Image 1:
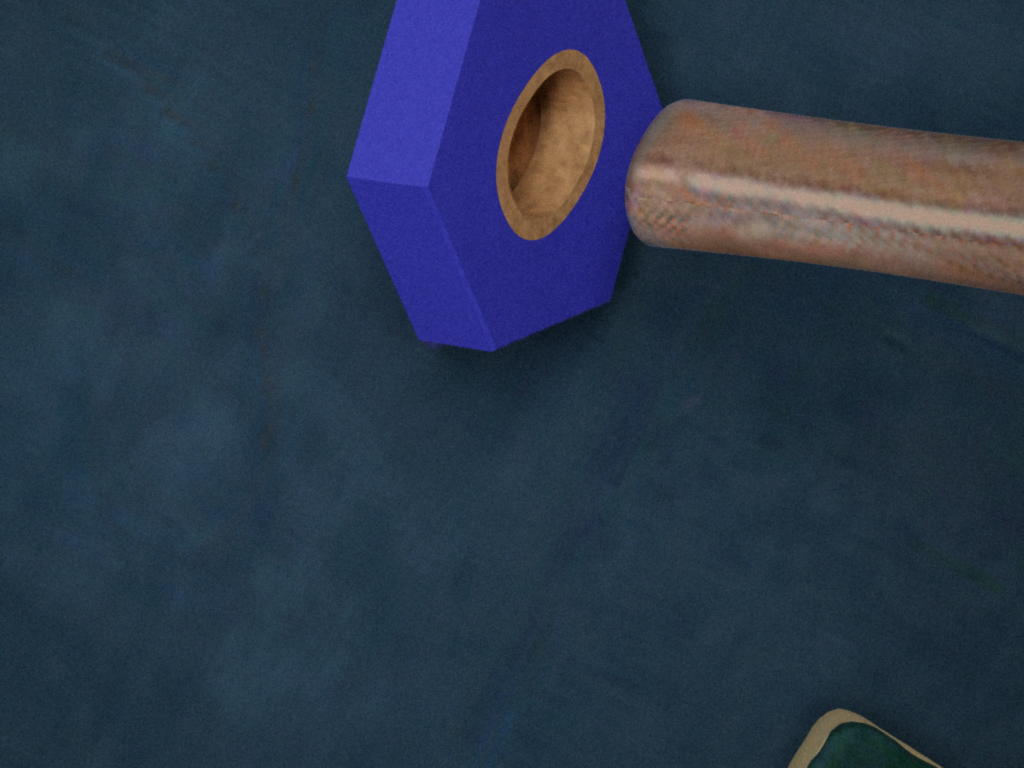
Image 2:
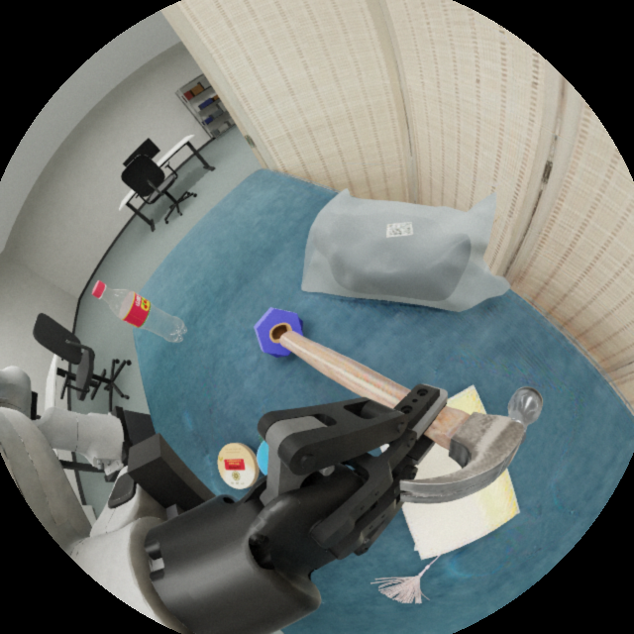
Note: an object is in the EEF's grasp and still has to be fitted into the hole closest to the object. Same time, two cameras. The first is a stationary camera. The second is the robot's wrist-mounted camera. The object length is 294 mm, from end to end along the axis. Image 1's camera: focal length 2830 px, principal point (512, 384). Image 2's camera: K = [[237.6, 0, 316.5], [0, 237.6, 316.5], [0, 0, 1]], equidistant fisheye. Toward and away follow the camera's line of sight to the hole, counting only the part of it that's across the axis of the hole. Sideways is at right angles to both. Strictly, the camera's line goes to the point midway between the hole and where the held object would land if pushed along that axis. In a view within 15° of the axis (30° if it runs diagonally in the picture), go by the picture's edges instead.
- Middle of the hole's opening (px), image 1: (552, 144)
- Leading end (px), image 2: (288, 338)
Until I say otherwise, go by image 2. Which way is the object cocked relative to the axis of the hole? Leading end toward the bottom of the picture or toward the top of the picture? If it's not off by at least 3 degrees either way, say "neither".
neither
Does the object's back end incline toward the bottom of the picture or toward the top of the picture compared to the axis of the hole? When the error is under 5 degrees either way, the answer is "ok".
ok
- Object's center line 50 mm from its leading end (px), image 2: (303, 347)
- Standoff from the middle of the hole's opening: 18.9 mm
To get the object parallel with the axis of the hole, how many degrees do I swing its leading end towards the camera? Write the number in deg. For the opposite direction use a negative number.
0
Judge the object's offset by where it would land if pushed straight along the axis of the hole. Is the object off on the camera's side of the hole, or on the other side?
the other side
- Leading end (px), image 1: (660, 171)
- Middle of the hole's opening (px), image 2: (280, 332)
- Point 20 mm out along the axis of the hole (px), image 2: (285, 335)
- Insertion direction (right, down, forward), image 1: [-0.83, -0.14, 0.54]
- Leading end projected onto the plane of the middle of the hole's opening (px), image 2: (283, 335)
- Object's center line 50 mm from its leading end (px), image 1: (924, 206)
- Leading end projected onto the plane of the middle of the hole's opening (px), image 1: (568, 160)
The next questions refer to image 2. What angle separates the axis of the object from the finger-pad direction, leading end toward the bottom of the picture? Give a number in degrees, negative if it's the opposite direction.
0
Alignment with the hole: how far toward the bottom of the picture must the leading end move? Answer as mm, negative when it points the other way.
-2.0
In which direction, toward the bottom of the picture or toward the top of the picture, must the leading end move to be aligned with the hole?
Up
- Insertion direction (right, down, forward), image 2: [-0.48, -0.13, 0.87]
